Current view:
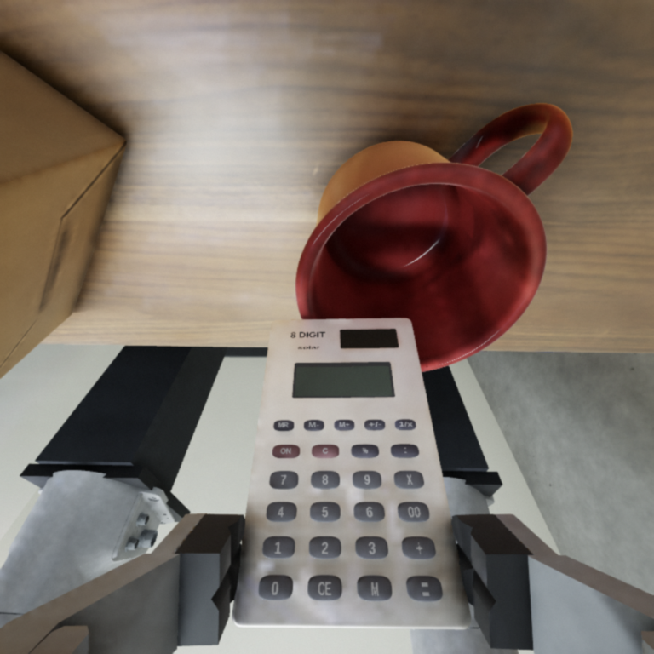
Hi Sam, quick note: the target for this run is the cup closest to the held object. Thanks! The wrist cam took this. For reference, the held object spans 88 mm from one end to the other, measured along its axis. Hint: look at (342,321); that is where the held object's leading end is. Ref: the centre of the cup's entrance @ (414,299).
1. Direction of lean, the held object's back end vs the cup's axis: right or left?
Left

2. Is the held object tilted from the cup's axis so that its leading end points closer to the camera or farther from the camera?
Closer

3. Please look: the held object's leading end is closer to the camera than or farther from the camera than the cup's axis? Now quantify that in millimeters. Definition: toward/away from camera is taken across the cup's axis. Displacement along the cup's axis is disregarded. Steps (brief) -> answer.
Leading end at (342,321), cup at (414,299)
Gap along the axis ≈ 0.6 mm
Pushed straight in, it lands at (342,320)
Its miss has a component of 8.0 px farther from the camera
Scale that way ≈ 1.98 px/mm
Offset = 8.0 / 1.98 = 4.0 mm
So: 4.0 mm farther
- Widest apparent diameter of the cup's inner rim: 235 px
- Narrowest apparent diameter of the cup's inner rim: 178 px
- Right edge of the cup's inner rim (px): (533,277)
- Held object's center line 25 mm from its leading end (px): (342,378)
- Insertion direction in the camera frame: [0.02, -0.66, 0.75]
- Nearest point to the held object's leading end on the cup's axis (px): (414,300)
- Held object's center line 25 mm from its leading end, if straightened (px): (343,368)
